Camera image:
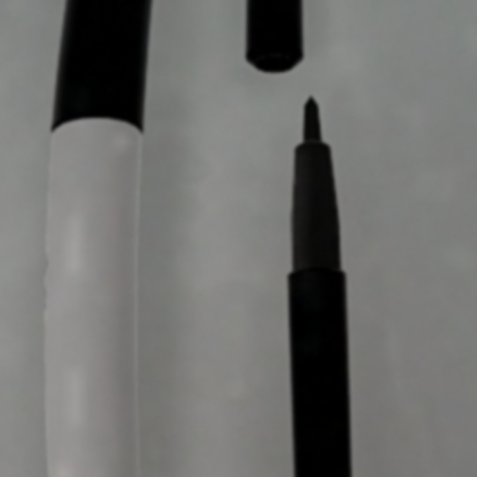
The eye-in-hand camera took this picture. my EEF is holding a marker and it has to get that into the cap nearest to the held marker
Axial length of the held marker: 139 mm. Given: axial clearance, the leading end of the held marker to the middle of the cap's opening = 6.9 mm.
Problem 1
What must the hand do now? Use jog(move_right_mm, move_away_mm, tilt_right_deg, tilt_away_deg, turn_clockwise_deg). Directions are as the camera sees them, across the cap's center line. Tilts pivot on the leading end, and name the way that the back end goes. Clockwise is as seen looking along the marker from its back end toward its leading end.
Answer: jog(-6.2, 0.9, -1, -1, 0)

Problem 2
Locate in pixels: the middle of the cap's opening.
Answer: (274, 64)

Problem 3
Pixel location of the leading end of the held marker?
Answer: (310, 95)

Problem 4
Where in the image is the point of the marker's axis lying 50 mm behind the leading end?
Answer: (320, 385)

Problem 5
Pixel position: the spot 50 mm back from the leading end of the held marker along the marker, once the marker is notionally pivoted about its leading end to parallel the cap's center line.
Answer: (315, 385)

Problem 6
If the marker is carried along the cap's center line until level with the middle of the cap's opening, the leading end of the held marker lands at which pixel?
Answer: (310, 61)
